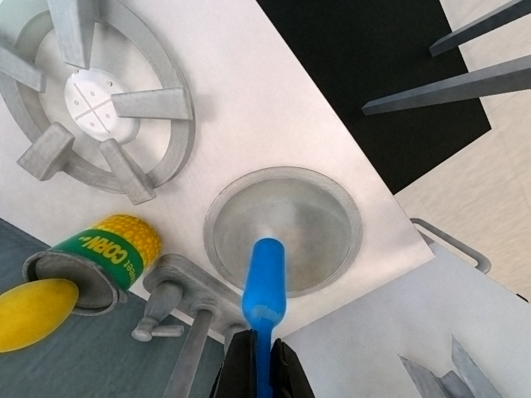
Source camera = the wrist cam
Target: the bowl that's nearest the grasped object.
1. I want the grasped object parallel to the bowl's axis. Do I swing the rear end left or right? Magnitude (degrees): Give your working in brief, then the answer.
Leading end at (268, 249)
50 mm back along its center line: (264, 298)
If it were straight, that would be at (269, 295)
The difference has a component of 4.8 px left
At about 1.38 px/mm, that's 4.8 / 1.38 = 3.5 mm
Its rear end leans asin(3.5 / 50) = 4° that way, so its leading end points right
So: 4° right
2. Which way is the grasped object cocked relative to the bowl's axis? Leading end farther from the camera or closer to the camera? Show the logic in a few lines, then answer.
If it were straight, the grasped object would be seen about 40° from end-on
It's seen about 43° from end-on
Its rear end leans 43 - 40 = 3° farther from the camera, so its leading end points closer to the camera
So: closer
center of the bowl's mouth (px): (281, 245)
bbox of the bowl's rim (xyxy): [213, 179, 351, 293]
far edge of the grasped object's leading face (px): (269, 260)
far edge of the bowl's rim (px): (283, 293)
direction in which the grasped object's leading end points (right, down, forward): [0.08, -0.44, 0.89]
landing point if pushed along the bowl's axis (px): (268, 244)
